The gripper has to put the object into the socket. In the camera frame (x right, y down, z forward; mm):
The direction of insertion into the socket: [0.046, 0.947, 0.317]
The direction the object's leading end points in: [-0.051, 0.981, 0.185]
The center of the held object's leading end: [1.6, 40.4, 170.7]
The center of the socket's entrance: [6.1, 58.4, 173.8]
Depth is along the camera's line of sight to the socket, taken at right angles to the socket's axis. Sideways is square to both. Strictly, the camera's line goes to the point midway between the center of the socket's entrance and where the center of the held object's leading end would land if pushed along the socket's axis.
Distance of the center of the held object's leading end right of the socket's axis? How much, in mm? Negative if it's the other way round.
-3.6
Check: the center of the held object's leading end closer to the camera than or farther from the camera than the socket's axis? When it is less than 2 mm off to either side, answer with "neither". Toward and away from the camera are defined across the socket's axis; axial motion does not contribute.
farther
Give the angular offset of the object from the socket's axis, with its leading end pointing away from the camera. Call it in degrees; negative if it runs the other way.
-8
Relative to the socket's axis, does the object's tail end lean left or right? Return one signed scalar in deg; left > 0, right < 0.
-6
